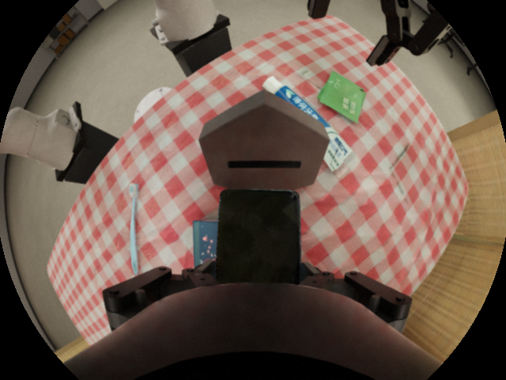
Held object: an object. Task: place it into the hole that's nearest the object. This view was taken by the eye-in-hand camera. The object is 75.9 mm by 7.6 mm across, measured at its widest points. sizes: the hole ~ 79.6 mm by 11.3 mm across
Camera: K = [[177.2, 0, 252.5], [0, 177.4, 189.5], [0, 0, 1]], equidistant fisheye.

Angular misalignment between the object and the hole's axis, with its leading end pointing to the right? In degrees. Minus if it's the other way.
1

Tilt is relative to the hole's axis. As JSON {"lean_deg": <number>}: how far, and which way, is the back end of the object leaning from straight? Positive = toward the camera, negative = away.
{"lean_deg": -12}

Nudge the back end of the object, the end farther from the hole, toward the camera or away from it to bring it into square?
Toward the camera

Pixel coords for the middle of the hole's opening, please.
(264, 164)

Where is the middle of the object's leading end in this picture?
(259, 190)

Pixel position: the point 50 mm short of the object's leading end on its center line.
(258, 243)

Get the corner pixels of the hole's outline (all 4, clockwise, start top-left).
(226, 161), (302, 161), (300, 168), (228, 168)

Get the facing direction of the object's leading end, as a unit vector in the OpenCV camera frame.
[0.03, -0.93, 0.37]

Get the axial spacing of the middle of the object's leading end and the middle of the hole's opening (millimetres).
33 mm

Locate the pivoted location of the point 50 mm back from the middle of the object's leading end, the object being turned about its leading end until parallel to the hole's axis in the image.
(259, 240)

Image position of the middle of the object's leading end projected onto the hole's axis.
(264, 190)

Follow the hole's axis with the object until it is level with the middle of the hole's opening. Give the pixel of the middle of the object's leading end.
(259, 164)
